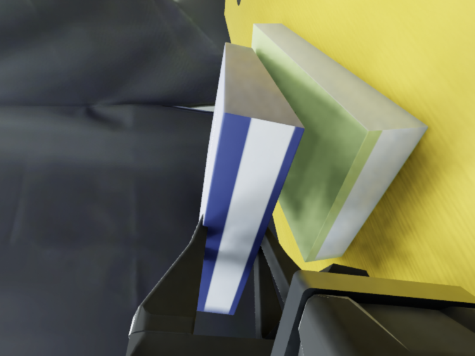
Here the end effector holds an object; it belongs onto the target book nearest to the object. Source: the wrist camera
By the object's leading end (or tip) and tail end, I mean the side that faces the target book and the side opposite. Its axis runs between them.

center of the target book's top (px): (274, 125)
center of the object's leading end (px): (245, 147)
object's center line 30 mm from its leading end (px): (217, 142)
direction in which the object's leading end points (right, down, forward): [0.98, 0.15, 0.12]
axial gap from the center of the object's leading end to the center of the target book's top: 43.2 mm
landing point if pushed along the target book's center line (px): (285, 144)
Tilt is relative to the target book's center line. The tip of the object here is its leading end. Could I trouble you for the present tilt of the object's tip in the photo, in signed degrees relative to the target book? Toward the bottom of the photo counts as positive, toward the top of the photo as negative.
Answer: +14°
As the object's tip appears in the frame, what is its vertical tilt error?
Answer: Tip tilted down
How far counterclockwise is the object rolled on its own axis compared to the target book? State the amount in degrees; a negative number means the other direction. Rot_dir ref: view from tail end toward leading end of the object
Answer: 8
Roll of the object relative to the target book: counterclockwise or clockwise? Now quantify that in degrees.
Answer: counterclockwise, 8°
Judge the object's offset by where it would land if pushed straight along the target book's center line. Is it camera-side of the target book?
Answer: Yes.
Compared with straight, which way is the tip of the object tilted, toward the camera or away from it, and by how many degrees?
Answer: Toward the camera, 4°
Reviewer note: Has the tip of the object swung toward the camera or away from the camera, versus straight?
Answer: The tip has swung 4° toward the camera.
